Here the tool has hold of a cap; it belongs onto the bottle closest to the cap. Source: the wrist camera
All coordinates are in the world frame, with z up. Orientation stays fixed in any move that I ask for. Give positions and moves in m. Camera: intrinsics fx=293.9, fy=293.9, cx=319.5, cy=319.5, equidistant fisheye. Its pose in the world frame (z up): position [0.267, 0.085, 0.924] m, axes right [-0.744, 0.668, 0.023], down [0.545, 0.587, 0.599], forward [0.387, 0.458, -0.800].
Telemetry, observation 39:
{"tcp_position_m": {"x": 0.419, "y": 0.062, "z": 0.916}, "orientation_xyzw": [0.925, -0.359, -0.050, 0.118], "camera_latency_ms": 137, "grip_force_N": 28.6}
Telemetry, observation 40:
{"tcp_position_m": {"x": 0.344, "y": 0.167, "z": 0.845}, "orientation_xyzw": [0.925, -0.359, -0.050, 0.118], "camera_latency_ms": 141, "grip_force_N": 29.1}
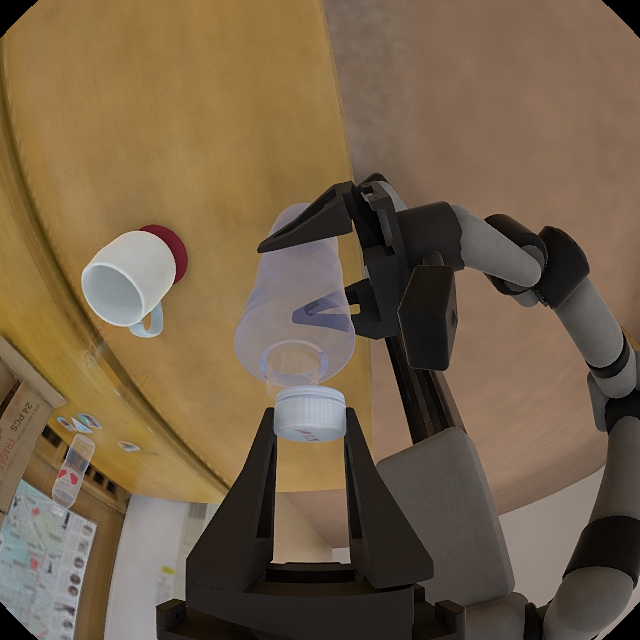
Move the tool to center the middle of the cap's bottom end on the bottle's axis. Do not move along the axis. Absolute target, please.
{"x": 0.353, "y": 0.163, "z": 0.845}
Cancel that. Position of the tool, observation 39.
{"x": 0.419, "y": 0.062, "z": 0.916}
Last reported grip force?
29.1 N
